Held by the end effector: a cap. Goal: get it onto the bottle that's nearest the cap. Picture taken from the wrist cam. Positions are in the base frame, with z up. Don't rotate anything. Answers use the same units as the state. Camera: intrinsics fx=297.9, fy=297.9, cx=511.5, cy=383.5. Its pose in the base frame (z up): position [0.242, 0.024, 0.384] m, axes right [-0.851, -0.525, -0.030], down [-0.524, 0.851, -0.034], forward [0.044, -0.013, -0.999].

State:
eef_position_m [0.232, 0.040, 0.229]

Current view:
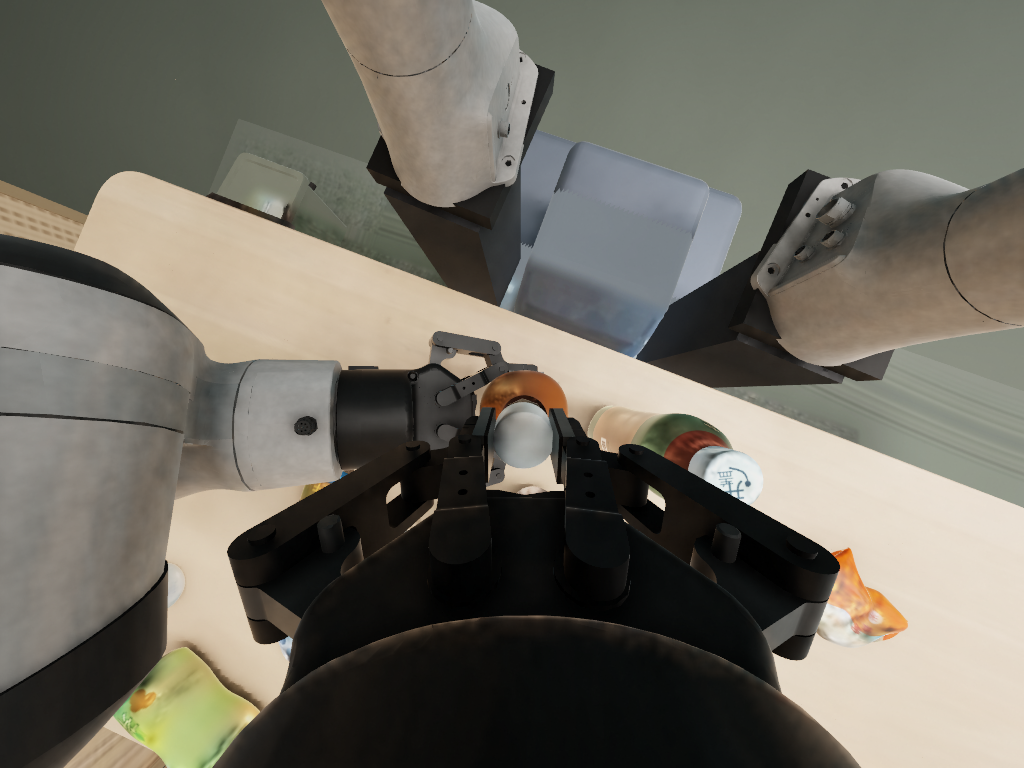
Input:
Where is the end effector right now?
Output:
[0.232, 0.040, 0.229]
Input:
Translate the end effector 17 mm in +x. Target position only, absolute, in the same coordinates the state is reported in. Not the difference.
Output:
[0.249, 0.040, 0.229]
